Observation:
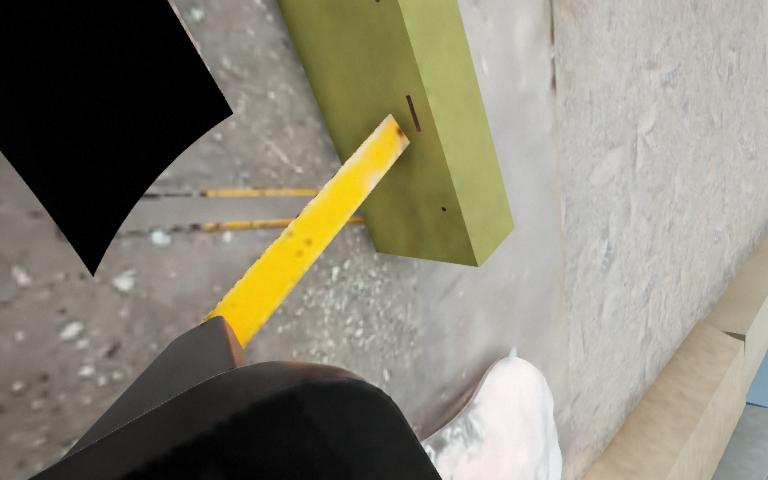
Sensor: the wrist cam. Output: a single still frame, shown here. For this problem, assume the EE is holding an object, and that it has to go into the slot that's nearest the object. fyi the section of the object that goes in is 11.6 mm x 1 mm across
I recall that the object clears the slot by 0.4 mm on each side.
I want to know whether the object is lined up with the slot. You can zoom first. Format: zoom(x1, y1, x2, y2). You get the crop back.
zoom(270, 50, 440, 220)
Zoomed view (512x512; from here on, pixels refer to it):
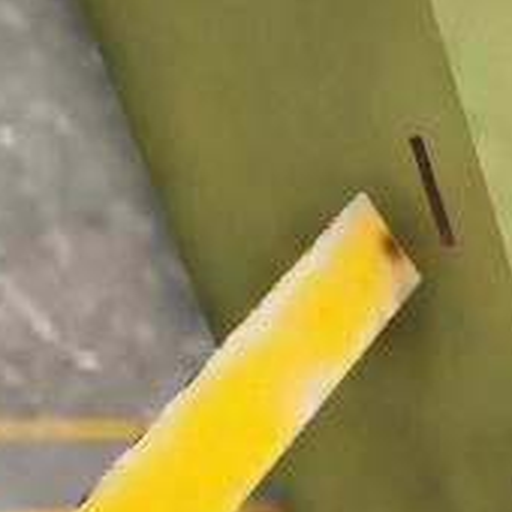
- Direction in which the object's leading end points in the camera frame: [0.43, -0.63, 0.64]
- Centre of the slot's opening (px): [432, 192]
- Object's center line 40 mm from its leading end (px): [209, 454]

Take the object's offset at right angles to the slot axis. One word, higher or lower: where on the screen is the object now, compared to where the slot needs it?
lower

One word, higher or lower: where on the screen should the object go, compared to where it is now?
higher
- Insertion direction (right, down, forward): [0.61, -0.54, 0.58]

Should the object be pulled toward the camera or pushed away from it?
pulled
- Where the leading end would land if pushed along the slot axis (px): [406, 225]
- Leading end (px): [390, 236]

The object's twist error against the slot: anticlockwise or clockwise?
The twist error is anticlockwise.

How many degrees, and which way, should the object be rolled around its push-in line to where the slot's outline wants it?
14° clockwise.

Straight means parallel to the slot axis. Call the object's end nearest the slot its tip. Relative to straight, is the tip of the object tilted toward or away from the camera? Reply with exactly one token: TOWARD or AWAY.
AWAY

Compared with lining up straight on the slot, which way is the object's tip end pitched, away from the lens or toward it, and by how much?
Away from the lens, 8°

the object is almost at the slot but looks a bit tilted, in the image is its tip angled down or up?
its tip is angled up.
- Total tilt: 12 degrees
